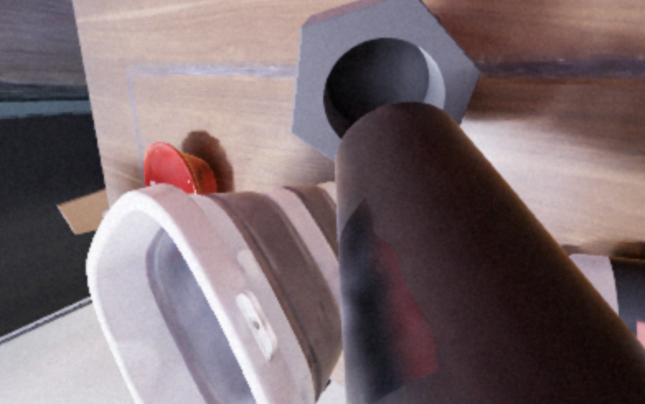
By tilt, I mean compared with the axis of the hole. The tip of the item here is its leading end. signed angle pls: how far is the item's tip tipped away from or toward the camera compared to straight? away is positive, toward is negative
-11°

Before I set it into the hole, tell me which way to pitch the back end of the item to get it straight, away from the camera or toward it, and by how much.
Toward the camera by 11°

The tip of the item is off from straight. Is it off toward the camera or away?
toward

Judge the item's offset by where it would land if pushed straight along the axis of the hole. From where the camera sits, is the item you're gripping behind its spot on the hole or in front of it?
Behind

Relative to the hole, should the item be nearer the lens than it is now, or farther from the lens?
Nearer

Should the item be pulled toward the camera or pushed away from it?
pulled

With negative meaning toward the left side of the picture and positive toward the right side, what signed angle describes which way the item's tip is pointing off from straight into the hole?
-2°

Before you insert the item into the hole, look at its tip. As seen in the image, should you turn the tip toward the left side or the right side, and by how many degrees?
The right side, 2 degrees
